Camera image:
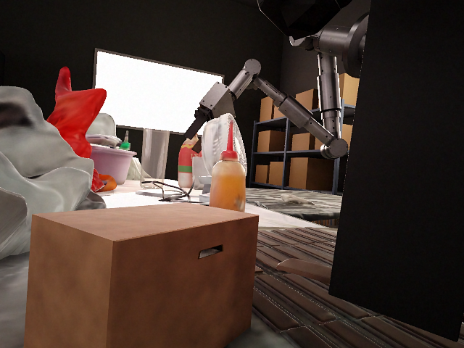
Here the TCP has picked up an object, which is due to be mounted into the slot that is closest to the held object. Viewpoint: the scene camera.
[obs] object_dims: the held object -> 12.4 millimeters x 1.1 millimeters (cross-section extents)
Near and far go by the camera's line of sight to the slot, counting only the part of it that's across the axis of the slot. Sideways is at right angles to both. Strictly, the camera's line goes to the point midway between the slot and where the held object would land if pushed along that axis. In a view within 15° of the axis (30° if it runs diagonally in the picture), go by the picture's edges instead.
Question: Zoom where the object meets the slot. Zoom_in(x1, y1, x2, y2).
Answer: zoom_in(160, 158, 350, 348)
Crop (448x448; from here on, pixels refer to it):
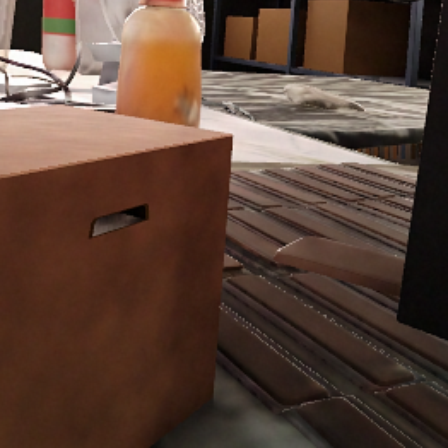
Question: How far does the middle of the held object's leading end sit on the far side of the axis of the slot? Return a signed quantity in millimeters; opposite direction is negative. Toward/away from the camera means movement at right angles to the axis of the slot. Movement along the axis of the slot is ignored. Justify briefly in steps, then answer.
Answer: Leading end at (288, 244), slot at (121, 219)
Gap along the axis ≈ 30.3 mm
Pushed straight in, it lands at (113, 199)
Its miss has a component of 12.8 px closer to the camera
Scale that way ≈ 3.63 px/mm
Offset = 12.8 / 3.63 = 3.5 mm
=> -3.5
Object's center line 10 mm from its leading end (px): (360, 264)
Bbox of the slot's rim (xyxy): [93, 206, 145, 235]
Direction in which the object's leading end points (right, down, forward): [-0.82, -0.08, 0.56]
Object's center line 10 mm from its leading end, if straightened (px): (360, 263)
